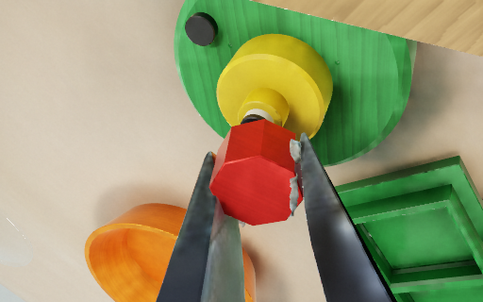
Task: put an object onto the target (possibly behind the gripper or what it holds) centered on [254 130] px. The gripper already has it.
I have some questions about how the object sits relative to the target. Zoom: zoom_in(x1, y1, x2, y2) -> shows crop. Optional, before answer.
zoom_in(180, 100, 310, 230)
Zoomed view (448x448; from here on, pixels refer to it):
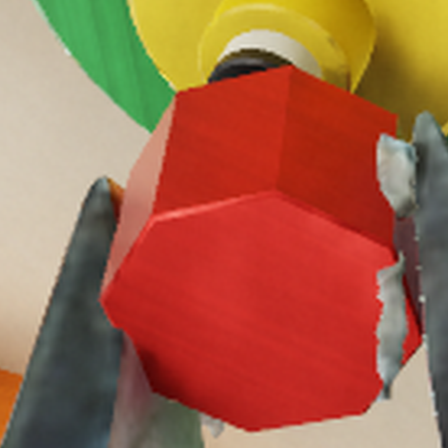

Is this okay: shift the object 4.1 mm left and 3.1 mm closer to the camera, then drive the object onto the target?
No. Tilt the object's rear end 11 deg left and 8 deg farther from the camera, pivoting on its leading end. Then make that move, and guide it straight on.
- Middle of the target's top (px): [255, 105]
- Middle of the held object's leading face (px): [278, 184]
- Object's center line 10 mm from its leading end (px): [267, 275]
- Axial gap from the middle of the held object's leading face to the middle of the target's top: 3.1 mm
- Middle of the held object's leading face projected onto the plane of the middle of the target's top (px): [291, 158]
